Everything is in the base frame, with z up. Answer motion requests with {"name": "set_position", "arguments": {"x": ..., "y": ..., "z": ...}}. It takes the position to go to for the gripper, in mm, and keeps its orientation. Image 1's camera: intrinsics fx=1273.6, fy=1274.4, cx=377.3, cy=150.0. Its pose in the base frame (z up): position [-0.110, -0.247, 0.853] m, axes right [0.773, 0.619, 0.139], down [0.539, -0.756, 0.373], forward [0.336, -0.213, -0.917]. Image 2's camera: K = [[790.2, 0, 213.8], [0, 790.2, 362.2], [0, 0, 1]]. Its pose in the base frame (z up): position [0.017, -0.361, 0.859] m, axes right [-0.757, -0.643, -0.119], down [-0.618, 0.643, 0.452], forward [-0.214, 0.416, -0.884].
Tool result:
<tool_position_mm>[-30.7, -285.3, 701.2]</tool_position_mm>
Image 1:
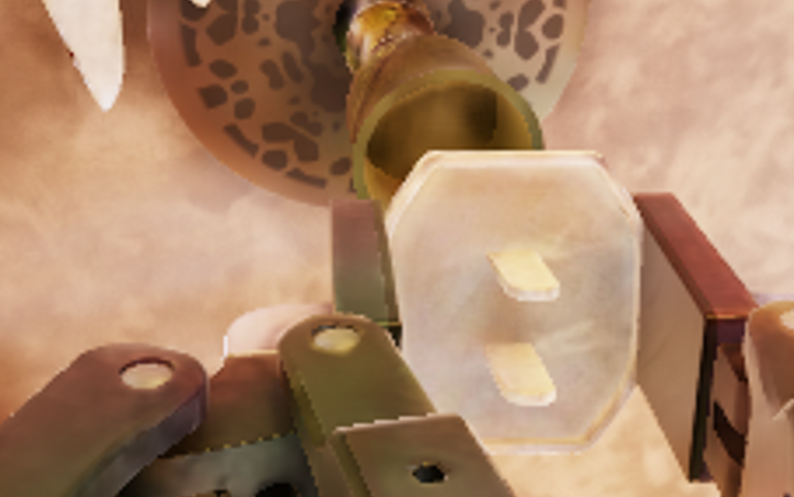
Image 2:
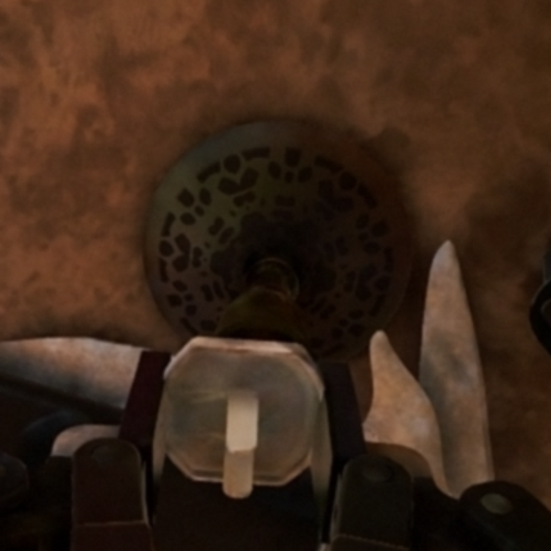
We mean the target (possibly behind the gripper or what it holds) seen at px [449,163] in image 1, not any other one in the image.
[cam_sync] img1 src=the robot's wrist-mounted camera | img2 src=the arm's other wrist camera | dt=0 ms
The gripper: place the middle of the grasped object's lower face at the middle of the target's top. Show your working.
Now at [-30.7, -285.3, 701.2]
Move by [-5.4, 4.0, -31.1]
x: -30.7 - 5.4 = -36.1
y: -285.3 + 4.0 = -281.3
z: 701.2 - 31.1 = 670.1
Answer: {"name": "set_position", "arguments": {"x": -36.1, "y": -281.3, "z": 670.1}}
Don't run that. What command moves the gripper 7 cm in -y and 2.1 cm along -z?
{"name": "set_position", "arguments": {"x": -30.7, "y": -355.3, "z": 680.2}}
